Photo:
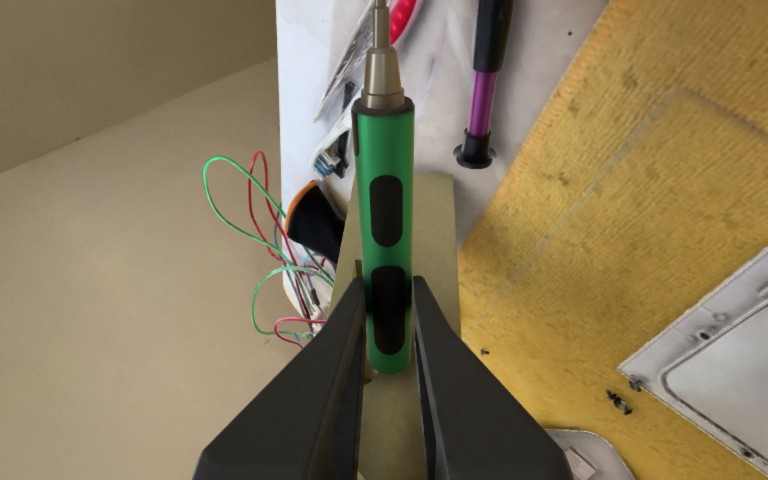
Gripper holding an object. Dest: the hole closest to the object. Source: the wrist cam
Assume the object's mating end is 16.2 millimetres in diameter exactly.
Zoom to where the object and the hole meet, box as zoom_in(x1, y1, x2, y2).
zoom_in(320, 230, 550, 460)
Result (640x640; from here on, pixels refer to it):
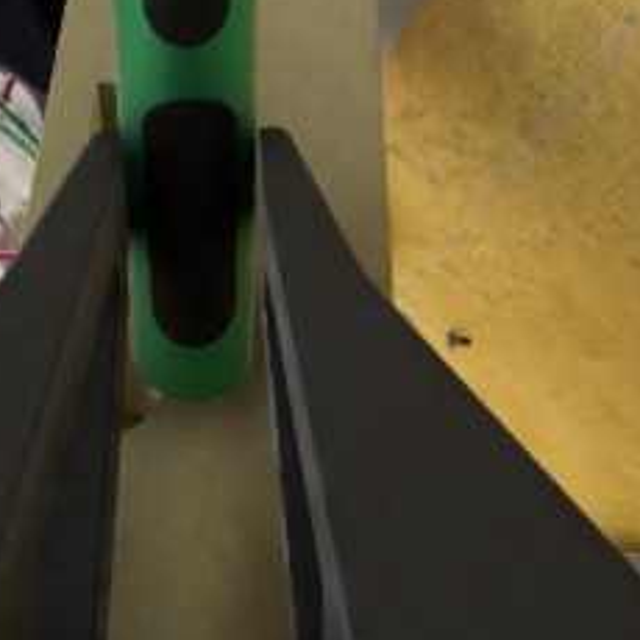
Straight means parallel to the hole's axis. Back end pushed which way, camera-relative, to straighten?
Toward the camera.
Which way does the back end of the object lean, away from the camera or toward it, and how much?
Away from the camera, 12 degrees.
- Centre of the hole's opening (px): [99, 370]
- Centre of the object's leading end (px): [193, 356]
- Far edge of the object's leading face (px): [187, 311]
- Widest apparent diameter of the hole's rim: 137 px
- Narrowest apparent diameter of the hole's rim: 124 px
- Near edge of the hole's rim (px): [103, 436]
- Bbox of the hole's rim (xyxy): [31, 310, 167, 436]
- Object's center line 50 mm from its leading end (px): [186, 57]
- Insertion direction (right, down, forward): [0.02, 0.68, 0.73]
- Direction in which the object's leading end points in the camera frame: [0.02, 0.82, 0.57]
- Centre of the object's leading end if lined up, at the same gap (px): [97, 360]
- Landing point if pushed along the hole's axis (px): [193, 367]
